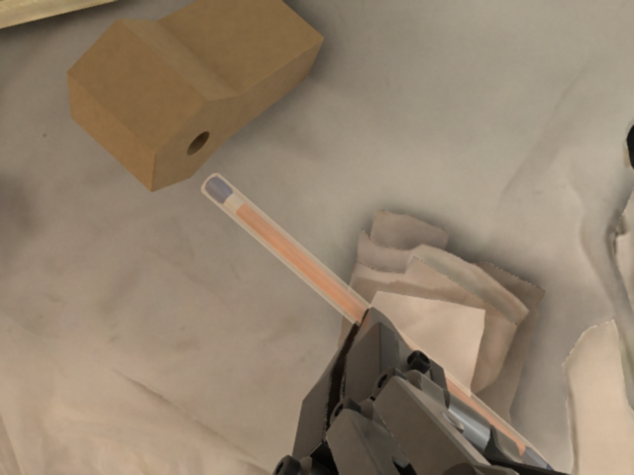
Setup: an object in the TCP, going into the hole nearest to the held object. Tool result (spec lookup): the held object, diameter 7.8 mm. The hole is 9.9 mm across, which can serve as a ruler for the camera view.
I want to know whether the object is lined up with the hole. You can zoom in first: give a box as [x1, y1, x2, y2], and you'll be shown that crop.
[140, 100, 290, 250]
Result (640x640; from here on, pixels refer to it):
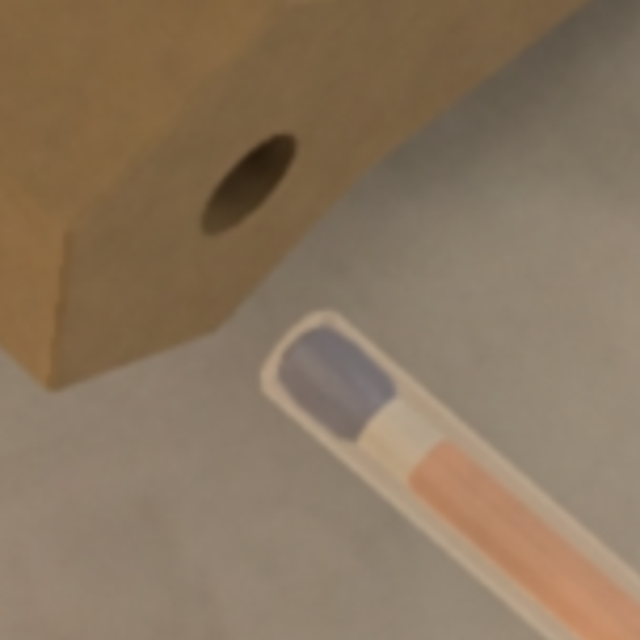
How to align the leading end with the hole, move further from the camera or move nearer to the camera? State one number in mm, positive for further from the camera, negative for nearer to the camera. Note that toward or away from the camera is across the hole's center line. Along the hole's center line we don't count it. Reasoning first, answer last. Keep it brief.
Leading end at [292, 345], hole at [249, 184]
Gap along the axis ≈ 11.1 mm
Pushed straight in, it lands at [182, 244]
Its miss has a component of 7.6 px nearer to the camera
Scale that way ≈ 4.67 px/mm
Offset = 7.6 / 4.67 = 1.6 mm
=> 1.6
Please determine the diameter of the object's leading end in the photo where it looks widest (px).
107 px
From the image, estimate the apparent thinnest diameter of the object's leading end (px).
29 px
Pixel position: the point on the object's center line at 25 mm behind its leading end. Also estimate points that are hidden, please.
[550, 569]
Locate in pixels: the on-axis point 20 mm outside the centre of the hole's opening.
[445, 364]
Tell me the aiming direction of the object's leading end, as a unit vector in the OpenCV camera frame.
[-0.76, -0.65, 0.06]
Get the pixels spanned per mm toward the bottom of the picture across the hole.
13.5
